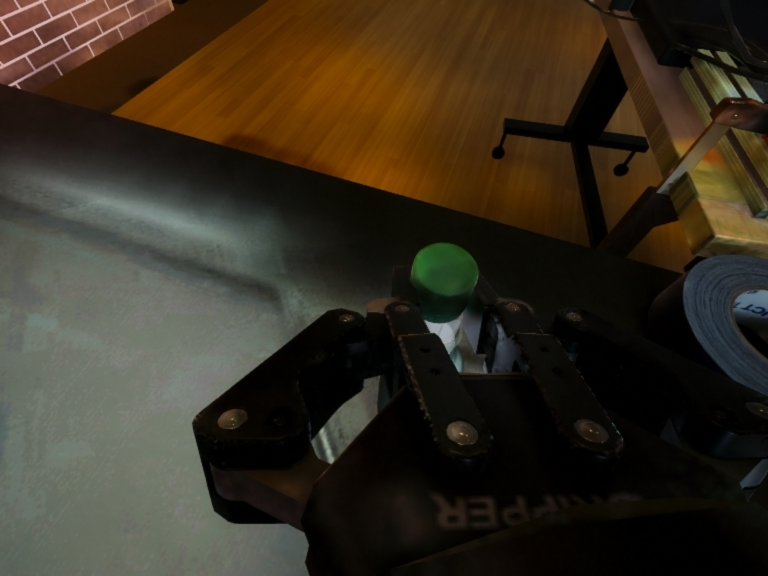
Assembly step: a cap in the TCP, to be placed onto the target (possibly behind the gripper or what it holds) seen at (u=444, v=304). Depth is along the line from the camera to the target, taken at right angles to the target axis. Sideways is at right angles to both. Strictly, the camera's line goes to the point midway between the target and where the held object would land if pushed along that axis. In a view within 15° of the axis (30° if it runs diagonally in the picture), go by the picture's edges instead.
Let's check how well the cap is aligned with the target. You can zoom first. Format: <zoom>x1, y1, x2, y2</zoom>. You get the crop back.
<zoom>360, 240, 470, 350</zoom>
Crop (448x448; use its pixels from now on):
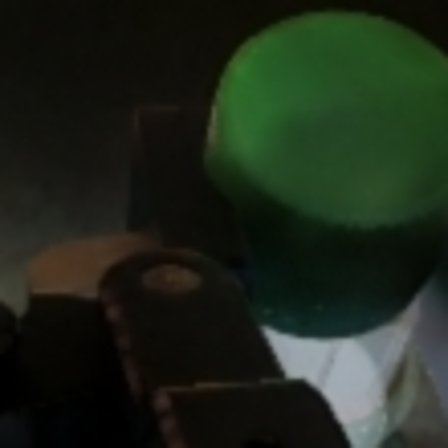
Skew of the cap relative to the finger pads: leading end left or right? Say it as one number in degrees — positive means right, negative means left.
1
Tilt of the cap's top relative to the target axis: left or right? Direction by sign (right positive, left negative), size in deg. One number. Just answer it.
0
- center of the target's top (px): (343, 262)
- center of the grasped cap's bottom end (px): (312, 235)
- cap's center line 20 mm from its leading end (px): (346, 127)
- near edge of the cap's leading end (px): (277, 334)
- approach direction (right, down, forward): [-0.05, 0.55, 0.83]
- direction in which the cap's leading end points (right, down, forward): [-0.04, 0.53, 0.85]
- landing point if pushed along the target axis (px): (307, 251)
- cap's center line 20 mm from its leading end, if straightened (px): (348, 123)
